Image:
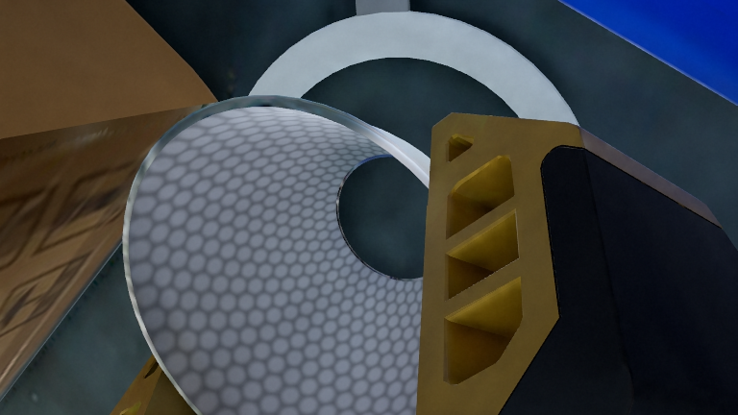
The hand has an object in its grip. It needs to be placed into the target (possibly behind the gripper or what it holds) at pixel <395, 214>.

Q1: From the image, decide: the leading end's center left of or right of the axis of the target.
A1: Right

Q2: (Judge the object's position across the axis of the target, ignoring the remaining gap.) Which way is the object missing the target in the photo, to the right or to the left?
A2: It's missing it to the right.

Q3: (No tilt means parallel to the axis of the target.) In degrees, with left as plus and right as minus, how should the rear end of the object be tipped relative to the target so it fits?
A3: -6.5°

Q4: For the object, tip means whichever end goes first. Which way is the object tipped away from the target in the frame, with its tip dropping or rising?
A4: rising

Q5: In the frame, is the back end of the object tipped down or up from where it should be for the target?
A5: down
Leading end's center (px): (396, 219)
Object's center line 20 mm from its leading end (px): (356, 254)
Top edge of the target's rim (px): (397, 51)
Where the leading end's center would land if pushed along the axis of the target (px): (400, 215)
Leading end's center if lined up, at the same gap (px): (391, 218)
